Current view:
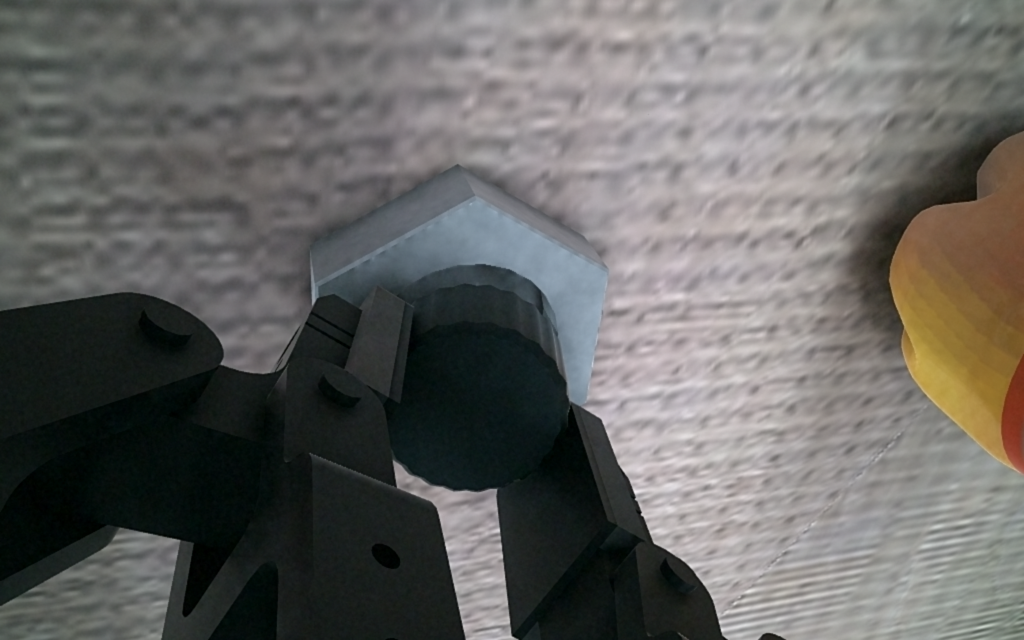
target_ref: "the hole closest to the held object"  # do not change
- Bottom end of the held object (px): (471, 368)
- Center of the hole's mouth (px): (464, 350)
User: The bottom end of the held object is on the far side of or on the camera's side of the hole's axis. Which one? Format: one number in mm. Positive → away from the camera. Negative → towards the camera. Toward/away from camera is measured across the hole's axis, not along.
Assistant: -0.5
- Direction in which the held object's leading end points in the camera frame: [-0.04, -0.42, 0.91]
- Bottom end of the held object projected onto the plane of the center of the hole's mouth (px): (464, 348)
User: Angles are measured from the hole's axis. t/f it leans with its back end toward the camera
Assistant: true
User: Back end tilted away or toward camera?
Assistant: toward
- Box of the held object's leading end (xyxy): [379, 283, 564, 446]
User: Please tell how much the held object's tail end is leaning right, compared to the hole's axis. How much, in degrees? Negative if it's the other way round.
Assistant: -10
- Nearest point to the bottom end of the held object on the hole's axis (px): (472, 371)
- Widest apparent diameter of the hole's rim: 197 px
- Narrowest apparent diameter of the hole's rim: 158 px
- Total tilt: 15 deg
